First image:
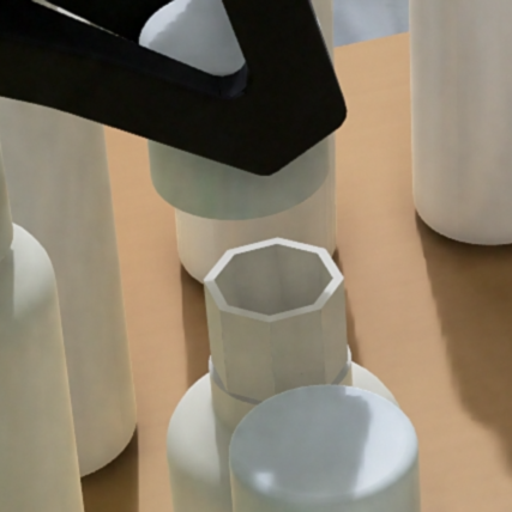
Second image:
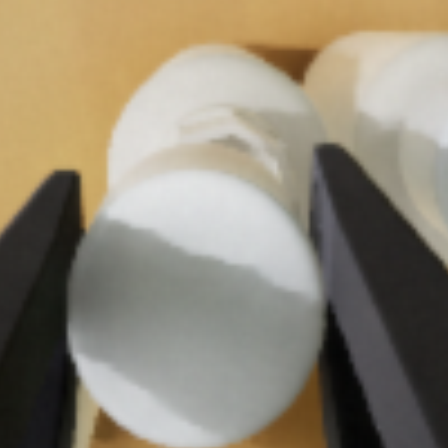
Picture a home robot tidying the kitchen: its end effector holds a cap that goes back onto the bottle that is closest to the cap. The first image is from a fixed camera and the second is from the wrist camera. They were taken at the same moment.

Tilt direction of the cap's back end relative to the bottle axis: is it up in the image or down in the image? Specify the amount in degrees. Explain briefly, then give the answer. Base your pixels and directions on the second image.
Leading end at [198, 256]
20 mm back along its center line: [196, 300]
If it were straight, that would be at [197, 301]
The difference has a component of 0.9 px up in the image
At about 11.22 px/mm, that's 0.9 / 11.22 = 0.1 mm
Its back end leans asin(0.1 / 20) = 0° that way
So: 0°

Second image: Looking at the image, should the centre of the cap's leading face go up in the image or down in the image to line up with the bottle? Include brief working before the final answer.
Leading end at [198, 256], bottle at [224, 200]
Gap along the axis ≈ 17.1 mm
Pushed straight on, it lands at [199, 227]
Its miss has a component of 26.9 px down in the image
Scale that way ≈ 8.05 px/mm
Offset = 26.9 / 8.05 = 3.3 mm
So: up

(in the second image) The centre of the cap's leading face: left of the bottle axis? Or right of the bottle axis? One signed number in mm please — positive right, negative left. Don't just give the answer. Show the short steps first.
Leading end at [198, 256], bottle at [224, 200]
Gap along the axis ≈ 17.1 mm
Pushed straight on, it lands at [199, 227]
Its miss has a component of 25.3 px left
Scale that way ≈ 7.63 px/mm
Offset = 25.3 / 7.63 = 3.3 mm
So: -3.3
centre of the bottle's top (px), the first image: [273, 279]
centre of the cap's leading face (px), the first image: [240, 170]
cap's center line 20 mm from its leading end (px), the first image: [230, 47]
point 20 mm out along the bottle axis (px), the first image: [264, 163]
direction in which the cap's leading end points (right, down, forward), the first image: [0.09, 0.78, 0.62]
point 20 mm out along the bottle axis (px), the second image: [227, 230]
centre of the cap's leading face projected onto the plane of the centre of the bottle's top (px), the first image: [248, 267]
